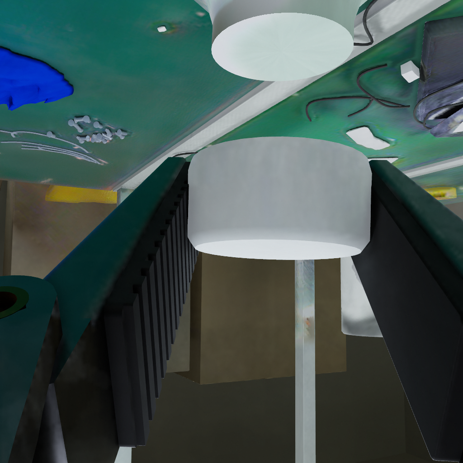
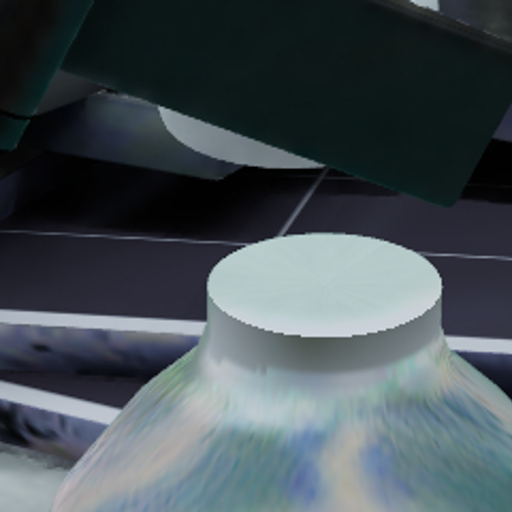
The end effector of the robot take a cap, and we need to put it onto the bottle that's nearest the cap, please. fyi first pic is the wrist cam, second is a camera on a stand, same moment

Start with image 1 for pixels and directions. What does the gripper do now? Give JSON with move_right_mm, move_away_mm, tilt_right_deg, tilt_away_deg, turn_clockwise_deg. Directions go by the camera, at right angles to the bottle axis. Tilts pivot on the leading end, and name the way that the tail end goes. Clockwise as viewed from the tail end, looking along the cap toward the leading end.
{"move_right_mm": 0.7, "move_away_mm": 3.7, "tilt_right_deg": 1, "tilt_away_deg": 3, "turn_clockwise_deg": 0}
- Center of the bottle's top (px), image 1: (281, 51)
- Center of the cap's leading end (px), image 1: (278, 167)
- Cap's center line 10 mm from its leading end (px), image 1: (277, 216)
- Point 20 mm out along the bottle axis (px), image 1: (281, 142)
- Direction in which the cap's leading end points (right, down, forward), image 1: [0.03, -0.99, 0.16]
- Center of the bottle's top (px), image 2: (324, 284)
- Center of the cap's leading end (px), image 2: (300, 104)
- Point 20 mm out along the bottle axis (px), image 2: (325, 142)
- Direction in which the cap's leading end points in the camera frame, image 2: [0.05, 0.87, 0.50]
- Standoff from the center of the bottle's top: 26 mm
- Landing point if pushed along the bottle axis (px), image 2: (299, 291)
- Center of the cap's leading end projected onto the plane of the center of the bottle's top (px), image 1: (278, 43)

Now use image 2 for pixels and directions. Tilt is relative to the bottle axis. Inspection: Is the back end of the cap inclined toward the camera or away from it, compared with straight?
The back end is inclined 2° toward the camera.

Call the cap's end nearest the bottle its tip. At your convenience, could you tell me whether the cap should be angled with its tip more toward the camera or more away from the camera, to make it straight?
Toward

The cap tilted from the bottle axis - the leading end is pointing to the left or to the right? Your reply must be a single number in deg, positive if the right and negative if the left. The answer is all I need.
2
